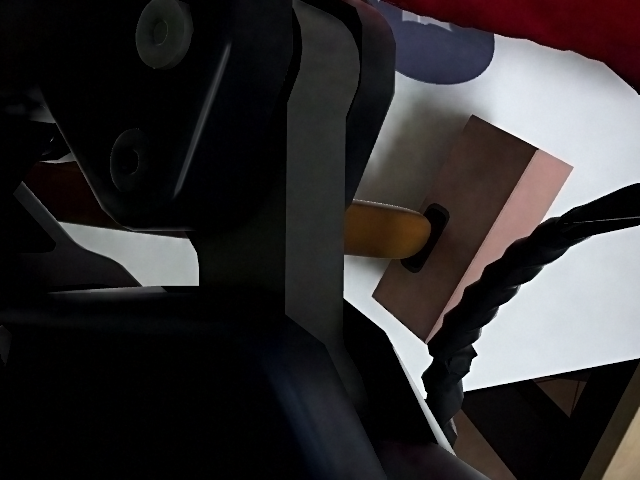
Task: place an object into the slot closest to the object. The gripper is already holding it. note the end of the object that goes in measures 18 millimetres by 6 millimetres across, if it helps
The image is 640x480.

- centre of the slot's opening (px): (424, 238)
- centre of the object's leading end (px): (423, 238)
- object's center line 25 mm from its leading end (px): (374, 230)
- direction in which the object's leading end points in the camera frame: [0.71, 0.09, 0.69]
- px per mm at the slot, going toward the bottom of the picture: 3.0
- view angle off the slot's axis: 38.4°
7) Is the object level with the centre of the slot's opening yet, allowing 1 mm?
yes
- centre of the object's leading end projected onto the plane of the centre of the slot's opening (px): (423, 238)
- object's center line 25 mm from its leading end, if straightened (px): (375, 224)
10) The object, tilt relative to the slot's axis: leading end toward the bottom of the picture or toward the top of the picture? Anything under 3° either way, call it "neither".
up
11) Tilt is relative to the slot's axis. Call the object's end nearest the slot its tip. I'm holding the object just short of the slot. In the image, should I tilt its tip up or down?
Down
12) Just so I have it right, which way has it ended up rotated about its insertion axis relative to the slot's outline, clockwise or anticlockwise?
Clockwise
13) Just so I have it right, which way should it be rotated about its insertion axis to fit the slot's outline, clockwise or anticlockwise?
Anticlockwise
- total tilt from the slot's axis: 4.7°
